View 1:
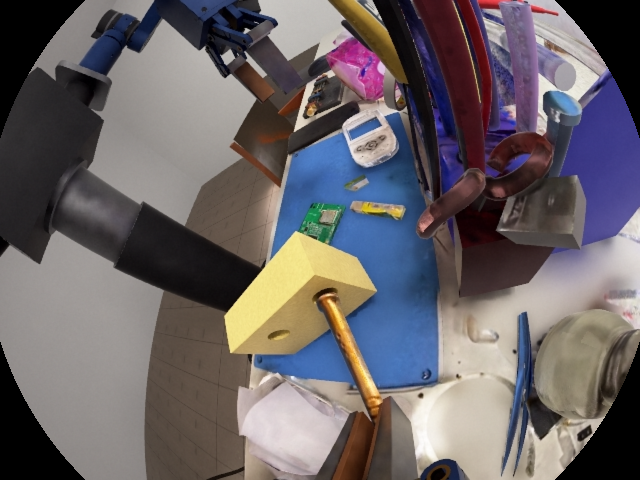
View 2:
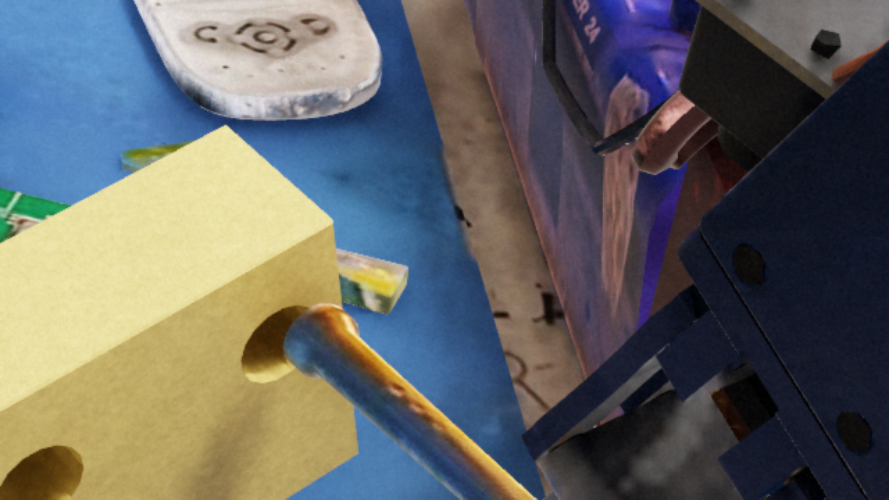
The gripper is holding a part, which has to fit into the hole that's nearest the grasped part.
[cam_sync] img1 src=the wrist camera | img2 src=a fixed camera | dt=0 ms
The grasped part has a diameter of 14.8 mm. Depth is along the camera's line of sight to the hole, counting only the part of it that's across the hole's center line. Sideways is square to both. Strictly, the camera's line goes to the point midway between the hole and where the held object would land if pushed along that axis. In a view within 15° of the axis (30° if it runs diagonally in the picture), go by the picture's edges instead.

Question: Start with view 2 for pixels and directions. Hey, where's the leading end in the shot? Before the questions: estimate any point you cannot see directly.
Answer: (309, 330)
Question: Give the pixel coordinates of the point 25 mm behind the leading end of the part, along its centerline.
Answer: (386, 398)
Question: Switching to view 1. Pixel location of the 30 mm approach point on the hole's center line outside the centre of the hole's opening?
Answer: (342, 334)
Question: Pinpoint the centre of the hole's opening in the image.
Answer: (325, 296)
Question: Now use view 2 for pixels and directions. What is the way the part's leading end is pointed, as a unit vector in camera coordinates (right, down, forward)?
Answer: [-0.63, -0.50, 0.59]
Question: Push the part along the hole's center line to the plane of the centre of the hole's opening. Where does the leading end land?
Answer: (294, 315)
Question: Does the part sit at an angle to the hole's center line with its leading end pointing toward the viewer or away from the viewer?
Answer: Away
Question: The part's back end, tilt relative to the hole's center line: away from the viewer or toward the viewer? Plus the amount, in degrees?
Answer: 2 degrees toward
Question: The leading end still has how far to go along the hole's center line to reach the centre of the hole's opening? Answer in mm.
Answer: 5.4 mm
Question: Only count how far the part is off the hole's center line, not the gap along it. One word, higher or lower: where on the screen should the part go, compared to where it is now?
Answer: lower
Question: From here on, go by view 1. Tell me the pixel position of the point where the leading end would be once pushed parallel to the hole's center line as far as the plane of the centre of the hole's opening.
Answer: (323, 291)
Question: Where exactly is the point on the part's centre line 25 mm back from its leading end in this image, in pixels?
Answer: (341, 331)
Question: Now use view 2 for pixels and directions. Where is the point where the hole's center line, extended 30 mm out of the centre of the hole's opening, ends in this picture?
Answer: (368, 430)
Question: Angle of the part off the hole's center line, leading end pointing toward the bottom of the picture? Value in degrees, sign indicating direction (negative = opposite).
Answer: +1
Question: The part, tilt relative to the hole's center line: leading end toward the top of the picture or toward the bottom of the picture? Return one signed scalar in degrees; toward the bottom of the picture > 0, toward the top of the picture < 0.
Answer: +1
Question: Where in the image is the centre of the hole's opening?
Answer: (280, 344)
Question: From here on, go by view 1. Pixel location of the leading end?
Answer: (326, 297)
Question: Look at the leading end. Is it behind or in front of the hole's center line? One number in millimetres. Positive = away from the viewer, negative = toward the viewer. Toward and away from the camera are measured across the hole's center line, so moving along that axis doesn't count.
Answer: -7.0
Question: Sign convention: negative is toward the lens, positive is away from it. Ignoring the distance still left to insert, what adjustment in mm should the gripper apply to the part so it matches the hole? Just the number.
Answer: 7.0
